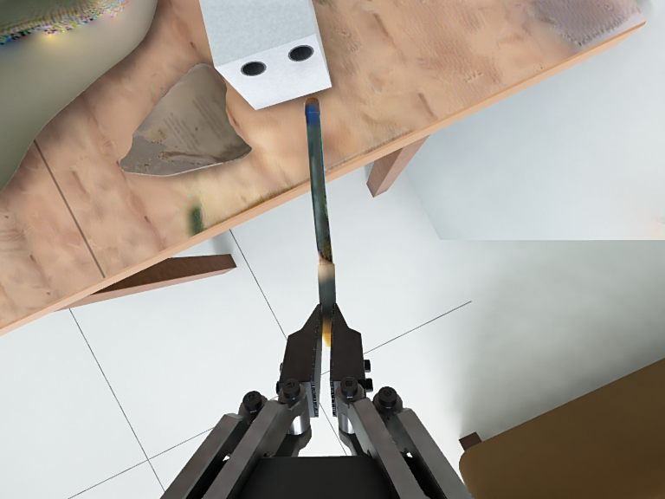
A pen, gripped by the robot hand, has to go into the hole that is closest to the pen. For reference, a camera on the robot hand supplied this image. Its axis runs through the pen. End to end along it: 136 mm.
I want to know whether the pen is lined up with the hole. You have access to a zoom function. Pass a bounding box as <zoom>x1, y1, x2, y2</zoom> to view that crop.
<zoom>240, 20, 380, 160</zoom>
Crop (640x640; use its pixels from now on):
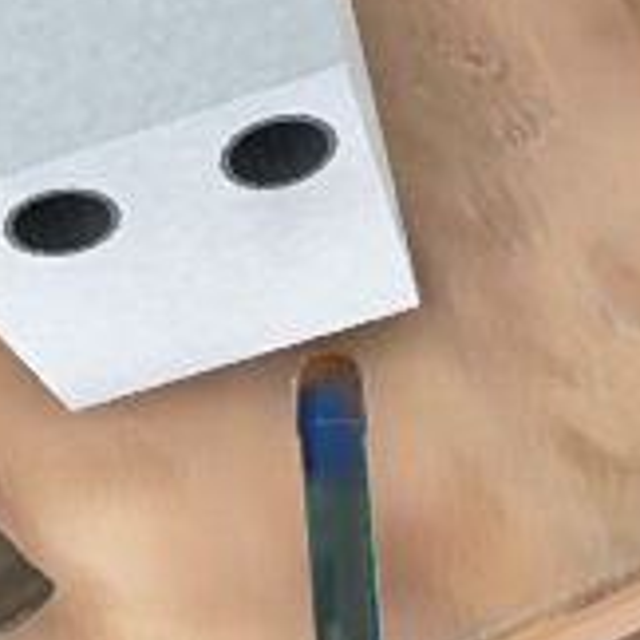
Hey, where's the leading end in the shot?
[327, 360]
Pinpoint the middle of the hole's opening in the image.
[279, 153]
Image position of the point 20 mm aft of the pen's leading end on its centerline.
[339, 524]
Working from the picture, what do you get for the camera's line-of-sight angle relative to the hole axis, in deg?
59.1 degrees
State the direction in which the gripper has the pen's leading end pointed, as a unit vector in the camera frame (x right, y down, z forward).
[-0.07, -1.00, 0.02]
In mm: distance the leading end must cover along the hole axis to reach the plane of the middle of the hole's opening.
21.4 mm
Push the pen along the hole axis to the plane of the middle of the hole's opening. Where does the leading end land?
[287, 187]
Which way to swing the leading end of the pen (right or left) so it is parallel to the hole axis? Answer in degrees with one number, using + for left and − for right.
+8.6
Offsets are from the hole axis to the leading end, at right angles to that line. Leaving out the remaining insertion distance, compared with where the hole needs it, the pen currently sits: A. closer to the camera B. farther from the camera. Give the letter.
B
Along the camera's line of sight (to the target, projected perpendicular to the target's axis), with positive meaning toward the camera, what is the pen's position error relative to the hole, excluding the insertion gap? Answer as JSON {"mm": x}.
{"mm": -7.0}
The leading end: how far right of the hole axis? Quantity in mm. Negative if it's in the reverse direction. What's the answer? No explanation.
+0.1
